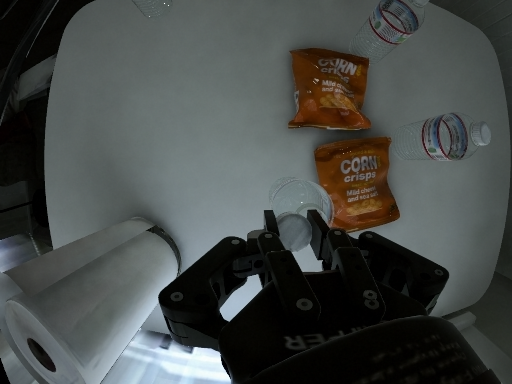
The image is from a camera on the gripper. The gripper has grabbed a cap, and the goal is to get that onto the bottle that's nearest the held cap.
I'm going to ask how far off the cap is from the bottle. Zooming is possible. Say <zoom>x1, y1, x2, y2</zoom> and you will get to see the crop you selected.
<zoom>250, 170, 380, 300</zoom>
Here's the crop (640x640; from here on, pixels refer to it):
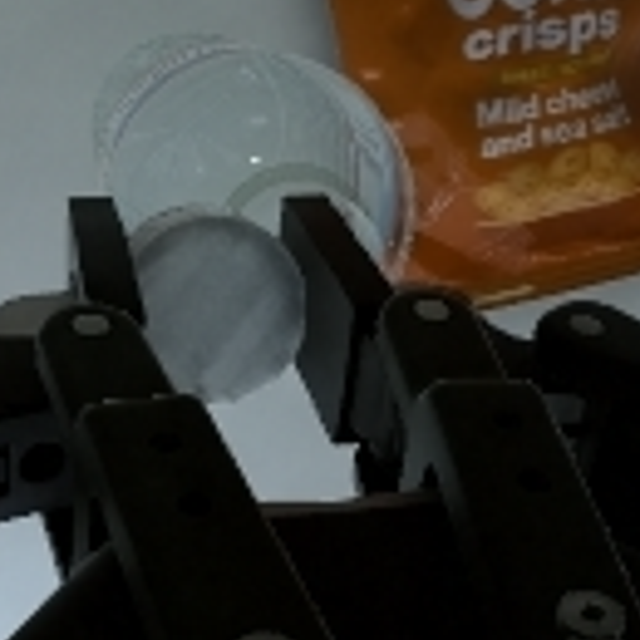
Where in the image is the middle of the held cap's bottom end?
(196, 296)
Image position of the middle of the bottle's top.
(295, 247)
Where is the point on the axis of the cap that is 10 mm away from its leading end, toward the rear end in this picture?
(208, 308)
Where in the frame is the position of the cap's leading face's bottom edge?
(194, 386)
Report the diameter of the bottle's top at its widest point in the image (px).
169 px
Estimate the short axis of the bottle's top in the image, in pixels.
158 px
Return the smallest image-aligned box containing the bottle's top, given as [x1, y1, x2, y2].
[211, 164, 376, 328]
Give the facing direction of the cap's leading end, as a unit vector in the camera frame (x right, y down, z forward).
[-0.03, -0.02, 1.00]
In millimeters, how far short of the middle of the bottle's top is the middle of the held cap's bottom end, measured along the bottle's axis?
Unclear at this size: about 22 to 43 mm. A closer look would help.
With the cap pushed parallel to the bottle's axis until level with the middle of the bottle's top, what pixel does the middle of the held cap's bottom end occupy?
(179, 257)
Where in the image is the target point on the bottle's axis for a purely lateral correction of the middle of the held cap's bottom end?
(328, 285)
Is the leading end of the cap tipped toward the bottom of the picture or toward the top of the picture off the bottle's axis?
Down
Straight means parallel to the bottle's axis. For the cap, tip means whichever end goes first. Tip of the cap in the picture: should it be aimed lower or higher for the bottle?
higher
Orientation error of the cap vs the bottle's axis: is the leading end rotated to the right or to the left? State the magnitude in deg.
Left, 3°
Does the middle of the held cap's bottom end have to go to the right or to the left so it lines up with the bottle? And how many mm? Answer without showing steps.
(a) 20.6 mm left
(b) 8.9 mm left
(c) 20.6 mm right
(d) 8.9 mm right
c
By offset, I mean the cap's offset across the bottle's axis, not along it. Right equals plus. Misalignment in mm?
-20.6 mm
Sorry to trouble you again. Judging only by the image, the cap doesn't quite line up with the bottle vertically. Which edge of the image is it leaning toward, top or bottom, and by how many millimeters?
Bottom, 1.4 mm
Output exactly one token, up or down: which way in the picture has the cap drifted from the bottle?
down
